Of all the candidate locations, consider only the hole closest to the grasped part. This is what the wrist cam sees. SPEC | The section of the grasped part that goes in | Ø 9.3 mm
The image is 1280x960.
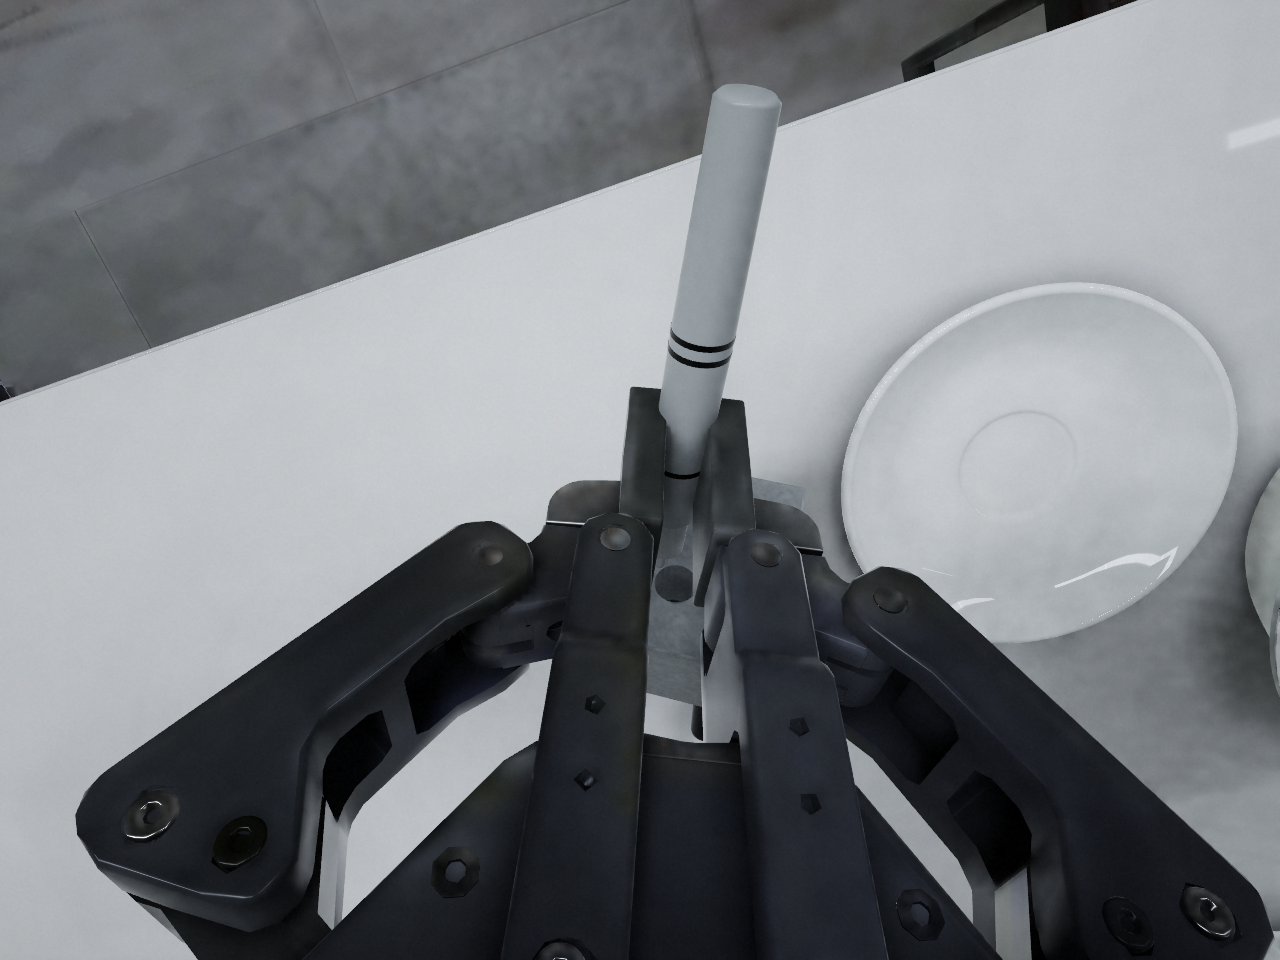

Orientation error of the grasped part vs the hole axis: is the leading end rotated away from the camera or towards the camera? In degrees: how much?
towards, 10 degrees

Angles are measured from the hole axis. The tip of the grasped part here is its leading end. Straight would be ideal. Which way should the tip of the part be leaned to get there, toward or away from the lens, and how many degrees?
Away from the lens, 10°

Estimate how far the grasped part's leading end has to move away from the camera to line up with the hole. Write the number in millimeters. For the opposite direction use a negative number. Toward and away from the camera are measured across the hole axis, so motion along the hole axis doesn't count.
-0.6

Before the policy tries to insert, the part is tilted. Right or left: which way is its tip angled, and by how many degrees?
Left, 4 degrees

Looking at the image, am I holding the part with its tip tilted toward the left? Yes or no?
Yes

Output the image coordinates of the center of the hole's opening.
(675, 583)

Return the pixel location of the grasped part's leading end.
(658, 566)

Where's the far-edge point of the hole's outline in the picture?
(677, 565)

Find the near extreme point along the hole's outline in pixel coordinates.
(674, 602)

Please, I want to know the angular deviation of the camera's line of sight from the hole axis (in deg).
30 degrees

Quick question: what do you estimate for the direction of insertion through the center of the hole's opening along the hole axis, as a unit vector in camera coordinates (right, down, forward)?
[-0.01, 0.62, 0.79]

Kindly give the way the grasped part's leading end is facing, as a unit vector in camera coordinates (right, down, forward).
[-0.10, 0.74, 0.66]

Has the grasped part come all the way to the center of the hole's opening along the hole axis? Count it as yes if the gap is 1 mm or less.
no

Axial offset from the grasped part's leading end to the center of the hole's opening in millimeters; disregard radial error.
6.2 mm

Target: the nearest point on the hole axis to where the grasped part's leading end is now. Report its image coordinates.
(677, 570)

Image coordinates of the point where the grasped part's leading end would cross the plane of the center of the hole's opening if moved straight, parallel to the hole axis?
(657, 579)
